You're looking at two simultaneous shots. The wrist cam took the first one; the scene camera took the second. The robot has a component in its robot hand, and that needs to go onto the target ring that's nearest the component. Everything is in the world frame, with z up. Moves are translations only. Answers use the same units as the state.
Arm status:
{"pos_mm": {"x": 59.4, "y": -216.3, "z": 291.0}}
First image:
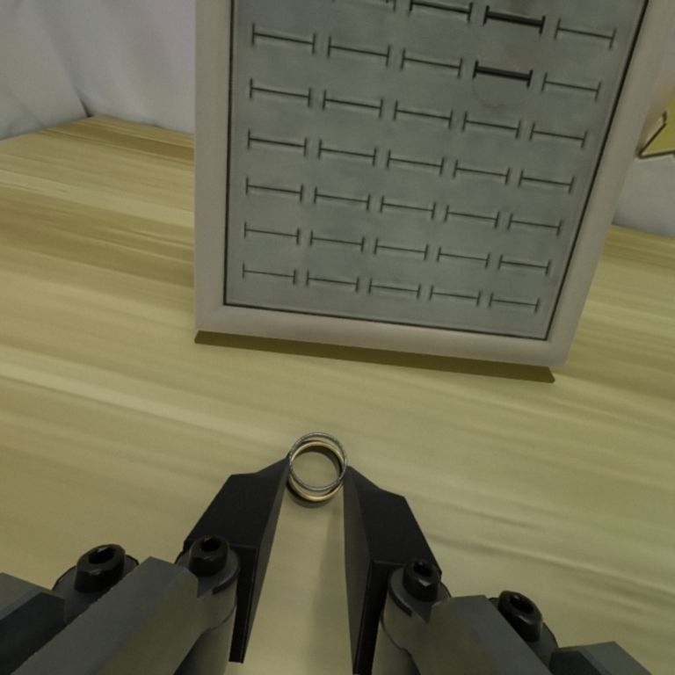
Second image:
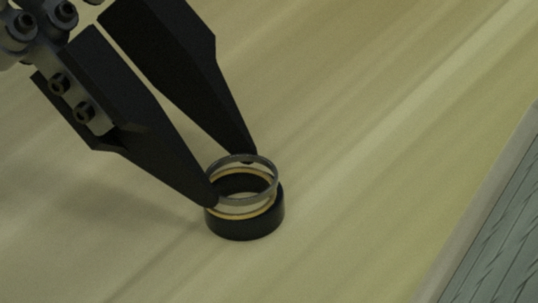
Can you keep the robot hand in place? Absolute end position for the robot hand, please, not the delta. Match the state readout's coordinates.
{"x": 59.4, "y": -216.3, "z": 291.0}
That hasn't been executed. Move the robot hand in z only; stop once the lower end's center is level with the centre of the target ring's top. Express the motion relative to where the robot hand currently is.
{"x": 0.0, "y": 0.0, "z": -2.8}
